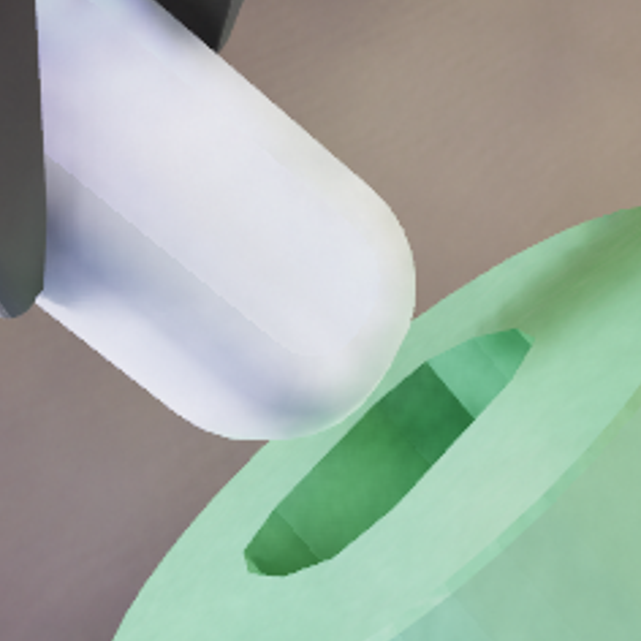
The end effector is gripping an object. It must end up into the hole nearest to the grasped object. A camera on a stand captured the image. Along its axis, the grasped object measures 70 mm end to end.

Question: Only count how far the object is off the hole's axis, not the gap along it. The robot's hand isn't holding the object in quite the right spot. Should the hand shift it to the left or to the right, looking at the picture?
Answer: It should shift it to the left.

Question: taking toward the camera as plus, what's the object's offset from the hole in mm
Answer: -2.4 mm

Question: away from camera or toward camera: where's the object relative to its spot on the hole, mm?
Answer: away from camera, 2.4 mm

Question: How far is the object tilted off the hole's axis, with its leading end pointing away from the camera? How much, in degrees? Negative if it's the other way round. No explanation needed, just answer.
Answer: 7

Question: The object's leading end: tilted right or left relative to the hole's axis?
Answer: right

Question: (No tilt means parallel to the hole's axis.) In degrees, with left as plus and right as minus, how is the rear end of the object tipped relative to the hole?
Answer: +10°

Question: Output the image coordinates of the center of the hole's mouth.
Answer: [384, 448]

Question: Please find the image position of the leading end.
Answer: [368, 377]

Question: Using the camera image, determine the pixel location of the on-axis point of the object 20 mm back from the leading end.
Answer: [181, 223]

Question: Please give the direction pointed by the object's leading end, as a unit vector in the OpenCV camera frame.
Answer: [0.75, 0.62, 0.24]

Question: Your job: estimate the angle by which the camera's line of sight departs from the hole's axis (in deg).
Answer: 74

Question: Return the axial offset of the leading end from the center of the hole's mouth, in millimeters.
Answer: 4.8
